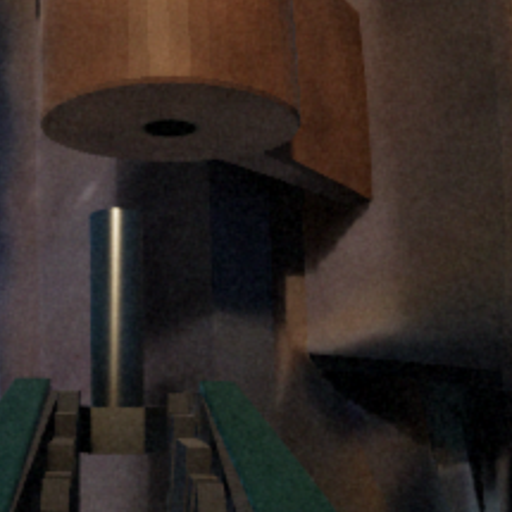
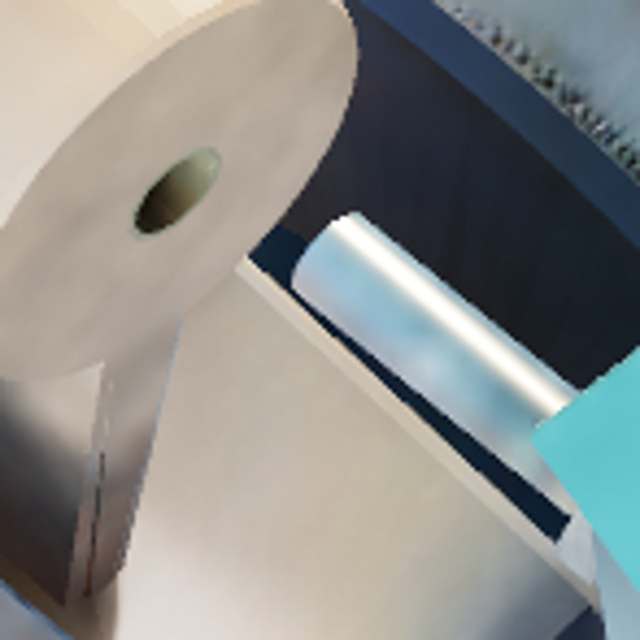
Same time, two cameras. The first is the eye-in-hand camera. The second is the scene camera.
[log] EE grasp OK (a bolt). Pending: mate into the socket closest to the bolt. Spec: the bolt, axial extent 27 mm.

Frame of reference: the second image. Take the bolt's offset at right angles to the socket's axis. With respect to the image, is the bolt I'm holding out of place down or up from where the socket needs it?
up
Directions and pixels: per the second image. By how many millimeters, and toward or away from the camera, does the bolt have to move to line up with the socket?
7.5 mm away from the camera.
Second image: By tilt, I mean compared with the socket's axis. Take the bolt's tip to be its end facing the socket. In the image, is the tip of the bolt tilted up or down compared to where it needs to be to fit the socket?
down
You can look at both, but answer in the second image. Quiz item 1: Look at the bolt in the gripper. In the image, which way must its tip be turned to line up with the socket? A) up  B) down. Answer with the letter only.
A
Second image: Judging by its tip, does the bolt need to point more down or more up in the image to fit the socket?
up
